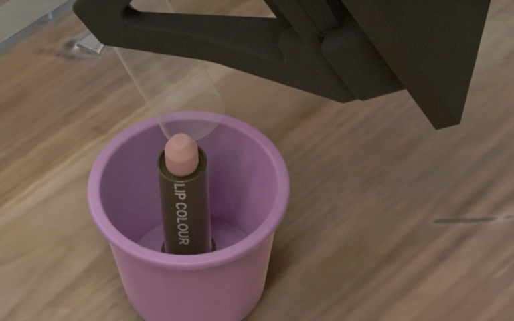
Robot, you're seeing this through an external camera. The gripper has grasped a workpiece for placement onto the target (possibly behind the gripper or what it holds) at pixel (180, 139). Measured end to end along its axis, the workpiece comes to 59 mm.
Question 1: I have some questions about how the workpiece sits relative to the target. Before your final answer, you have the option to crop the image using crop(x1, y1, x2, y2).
crop(70, 0, 270, 200)
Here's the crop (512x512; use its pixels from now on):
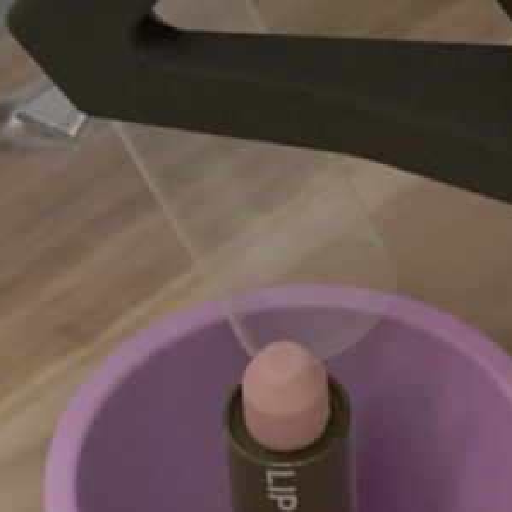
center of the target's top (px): x=282, y=358
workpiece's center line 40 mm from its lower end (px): x=166, y=32
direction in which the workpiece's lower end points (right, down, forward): [0.36, 0.68, 0.64]
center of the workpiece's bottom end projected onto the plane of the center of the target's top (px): x=322, y=381
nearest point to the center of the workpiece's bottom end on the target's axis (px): x=276, y=279

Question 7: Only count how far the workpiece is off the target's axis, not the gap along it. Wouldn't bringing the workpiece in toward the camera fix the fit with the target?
No

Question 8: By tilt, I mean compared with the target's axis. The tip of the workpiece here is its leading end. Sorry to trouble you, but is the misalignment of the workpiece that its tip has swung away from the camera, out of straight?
No

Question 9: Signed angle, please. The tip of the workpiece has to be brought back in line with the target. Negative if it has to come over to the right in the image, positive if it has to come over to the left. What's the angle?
20.4°

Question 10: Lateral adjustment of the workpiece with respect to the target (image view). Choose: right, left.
Left
